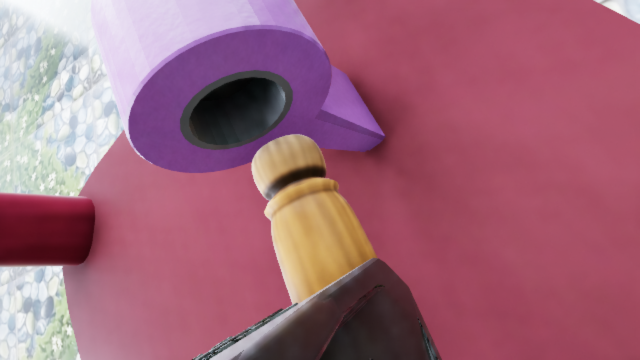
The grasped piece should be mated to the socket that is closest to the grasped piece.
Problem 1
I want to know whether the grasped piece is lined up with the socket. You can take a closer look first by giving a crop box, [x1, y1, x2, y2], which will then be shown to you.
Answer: [160, 30, 470, 340]
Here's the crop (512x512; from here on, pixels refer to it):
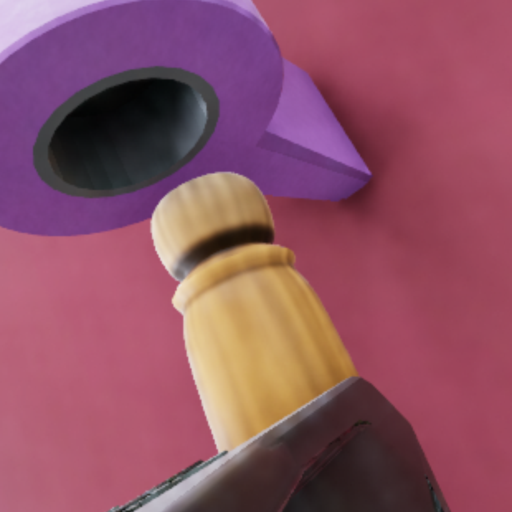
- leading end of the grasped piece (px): (201, 199)
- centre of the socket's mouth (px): (131, 138)
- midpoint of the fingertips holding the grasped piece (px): (262, 414)
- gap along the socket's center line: 8 mm
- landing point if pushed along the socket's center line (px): (180, 159)
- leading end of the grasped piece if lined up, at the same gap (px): (152, 183)
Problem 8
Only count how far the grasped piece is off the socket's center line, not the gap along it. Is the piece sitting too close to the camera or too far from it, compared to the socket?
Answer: Too far
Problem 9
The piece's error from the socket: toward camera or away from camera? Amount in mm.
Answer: Away from camera, 10 mm.
